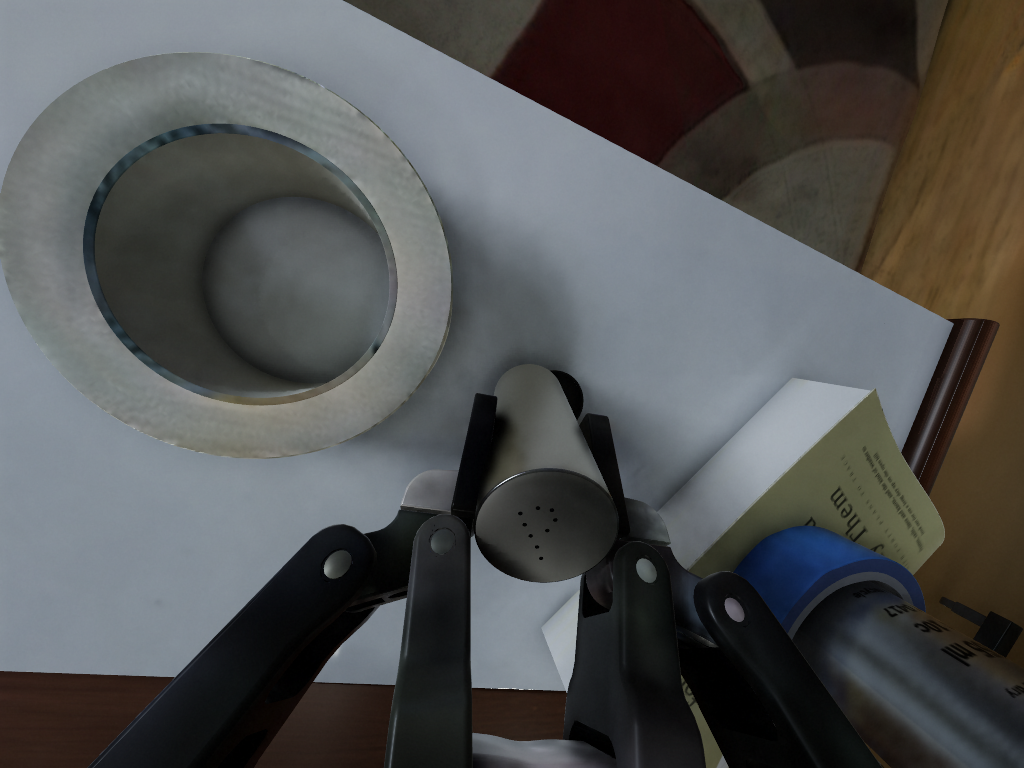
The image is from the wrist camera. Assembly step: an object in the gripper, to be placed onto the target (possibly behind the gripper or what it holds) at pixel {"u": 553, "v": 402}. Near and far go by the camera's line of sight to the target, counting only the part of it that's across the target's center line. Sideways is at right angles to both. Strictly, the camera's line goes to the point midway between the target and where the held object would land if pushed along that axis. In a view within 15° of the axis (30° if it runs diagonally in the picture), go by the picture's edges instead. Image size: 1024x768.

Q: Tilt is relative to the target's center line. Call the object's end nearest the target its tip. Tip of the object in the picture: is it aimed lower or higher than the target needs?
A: higher
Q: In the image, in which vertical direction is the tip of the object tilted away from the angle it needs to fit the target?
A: Up
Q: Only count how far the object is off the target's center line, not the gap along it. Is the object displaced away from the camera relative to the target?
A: No
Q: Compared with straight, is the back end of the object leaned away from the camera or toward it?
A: Toward the camera
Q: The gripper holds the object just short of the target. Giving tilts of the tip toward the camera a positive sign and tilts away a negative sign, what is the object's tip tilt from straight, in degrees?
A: -3°
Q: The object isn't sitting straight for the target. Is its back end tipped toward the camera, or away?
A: Toward
